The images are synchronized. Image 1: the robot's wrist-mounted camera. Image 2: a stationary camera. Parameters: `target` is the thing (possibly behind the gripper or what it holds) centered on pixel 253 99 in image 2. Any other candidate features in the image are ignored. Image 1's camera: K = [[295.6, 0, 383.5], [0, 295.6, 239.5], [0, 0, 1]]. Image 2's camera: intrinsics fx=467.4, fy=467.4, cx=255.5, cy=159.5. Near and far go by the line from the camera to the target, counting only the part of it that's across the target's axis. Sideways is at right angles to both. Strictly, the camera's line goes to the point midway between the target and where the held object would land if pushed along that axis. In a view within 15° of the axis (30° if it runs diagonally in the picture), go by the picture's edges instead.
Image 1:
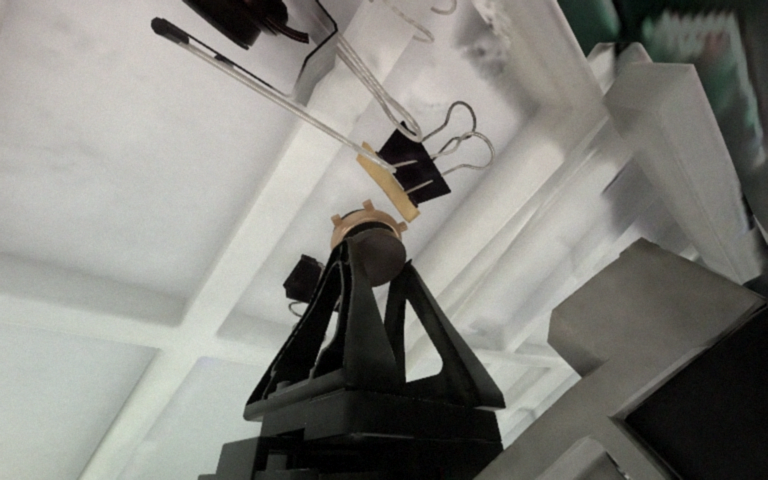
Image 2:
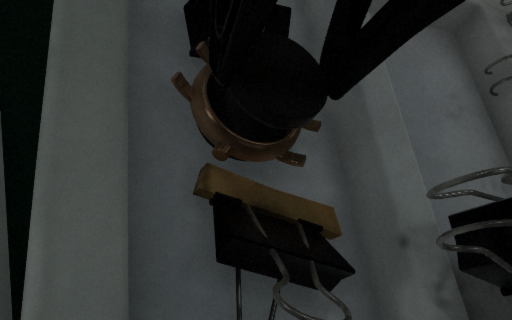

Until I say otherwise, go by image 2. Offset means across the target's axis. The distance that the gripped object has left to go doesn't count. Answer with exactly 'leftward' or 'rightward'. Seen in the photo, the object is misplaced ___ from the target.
rightward
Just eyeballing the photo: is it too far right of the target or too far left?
It's too far right.
